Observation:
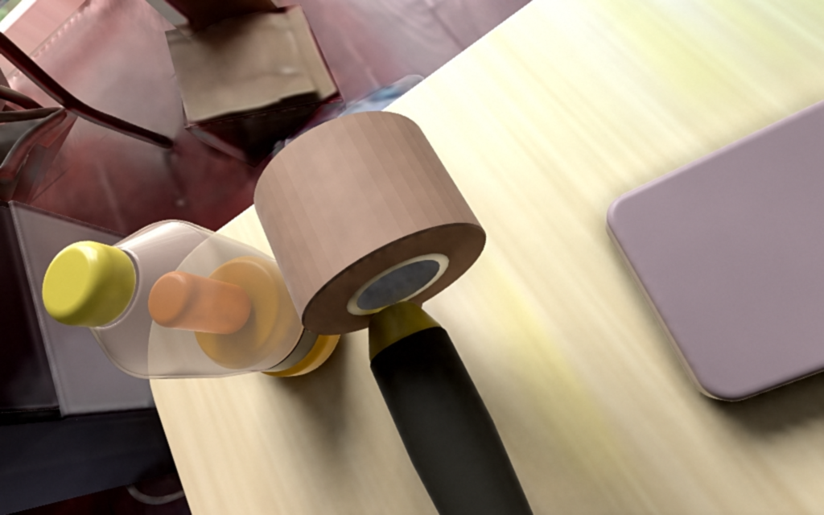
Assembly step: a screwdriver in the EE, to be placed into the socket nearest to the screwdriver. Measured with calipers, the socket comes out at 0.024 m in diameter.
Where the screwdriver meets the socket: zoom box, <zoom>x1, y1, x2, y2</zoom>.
<zoom>230, 90, 650, 510</zoom>
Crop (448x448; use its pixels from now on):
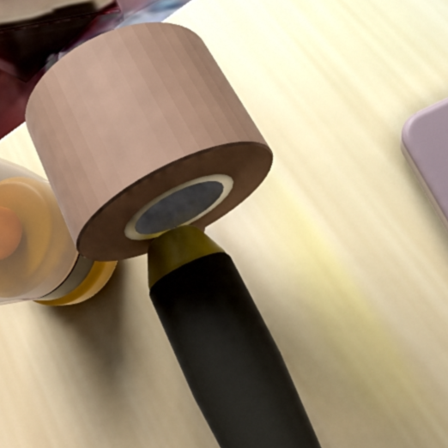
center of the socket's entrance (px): (180, 208)
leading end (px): (169, 233)
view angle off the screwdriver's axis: 73.0°
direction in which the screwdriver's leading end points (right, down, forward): [-0.43, -0.82, 0.36]
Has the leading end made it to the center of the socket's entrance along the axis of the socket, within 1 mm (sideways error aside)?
yes
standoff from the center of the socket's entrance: 0.6 mm
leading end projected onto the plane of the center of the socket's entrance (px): (168, 231)
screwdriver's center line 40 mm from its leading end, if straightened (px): (241, 377)
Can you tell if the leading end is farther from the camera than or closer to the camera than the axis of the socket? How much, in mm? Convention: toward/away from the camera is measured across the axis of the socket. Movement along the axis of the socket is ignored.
farther, 12.3 mm
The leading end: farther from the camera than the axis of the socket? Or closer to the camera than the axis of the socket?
farther
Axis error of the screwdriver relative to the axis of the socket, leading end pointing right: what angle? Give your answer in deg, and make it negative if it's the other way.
0.7
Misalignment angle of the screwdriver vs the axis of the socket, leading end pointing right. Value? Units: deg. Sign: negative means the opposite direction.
0.7
